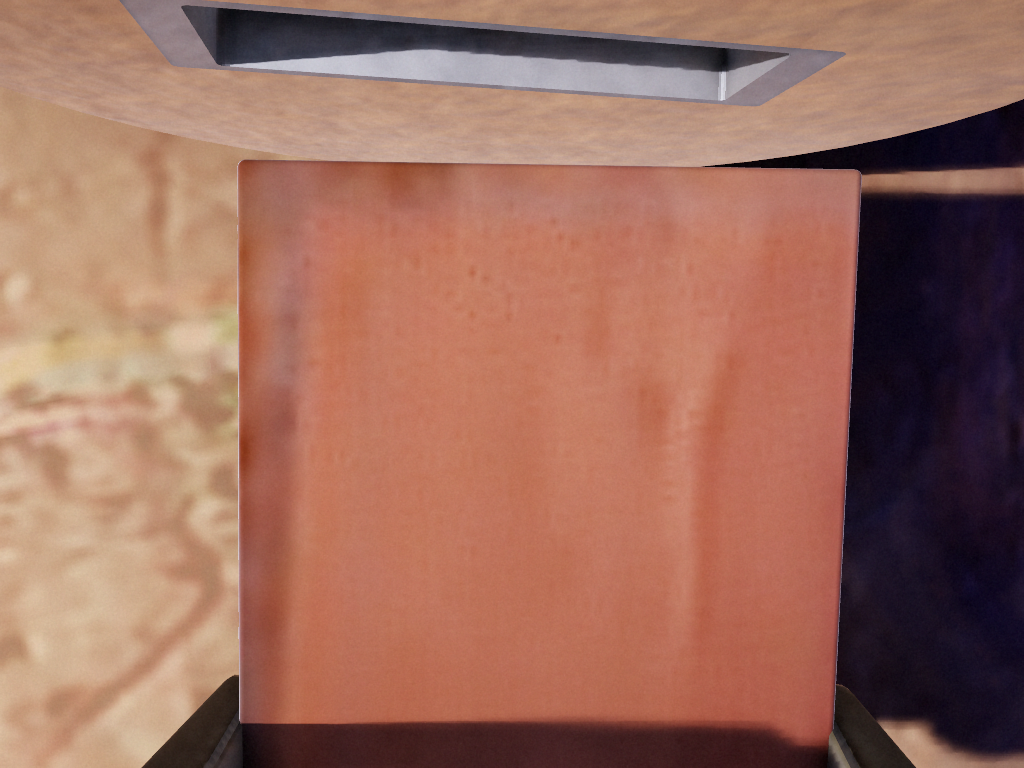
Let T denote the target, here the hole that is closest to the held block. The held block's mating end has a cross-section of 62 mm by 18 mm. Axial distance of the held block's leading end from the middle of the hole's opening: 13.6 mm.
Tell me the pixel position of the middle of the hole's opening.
(492, 59)
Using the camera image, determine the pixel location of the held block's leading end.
(545, 178)
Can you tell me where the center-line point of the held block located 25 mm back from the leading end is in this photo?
(540, 406)
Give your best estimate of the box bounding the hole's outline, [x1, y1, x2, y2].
[179, 4, 794, 100]
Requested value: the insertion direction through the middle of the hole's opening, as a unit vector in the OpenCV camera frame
[0.02, -1.00, -0.06]
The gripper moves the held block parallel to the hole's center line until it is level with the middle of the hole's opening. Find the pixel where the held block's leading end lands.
(549, 51)
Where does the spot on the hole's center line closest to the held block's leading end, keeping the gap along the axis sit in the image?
(489, 182)
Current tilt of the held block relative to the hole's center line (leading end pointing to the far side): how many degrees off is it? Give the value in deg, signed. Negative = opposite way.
-1
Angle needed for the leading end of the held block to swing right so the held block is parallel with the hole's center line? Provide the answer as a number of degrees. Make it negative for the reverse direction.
0
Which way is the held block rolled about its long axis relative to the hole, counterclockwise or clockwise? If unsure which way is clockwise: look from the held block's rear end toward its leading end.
counterclockwise
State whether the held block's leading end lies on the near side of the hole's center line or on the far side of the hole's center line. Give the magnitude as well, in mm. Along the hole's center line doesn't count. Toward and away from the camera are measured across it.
3.4 mm to the near side
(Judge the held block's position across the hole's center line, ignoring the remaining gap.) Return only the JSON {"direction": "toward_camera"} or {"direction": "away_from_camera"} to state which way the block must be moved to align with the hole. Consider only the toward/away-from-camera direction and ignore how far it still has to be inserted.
{"direction": "away_from_camera"}
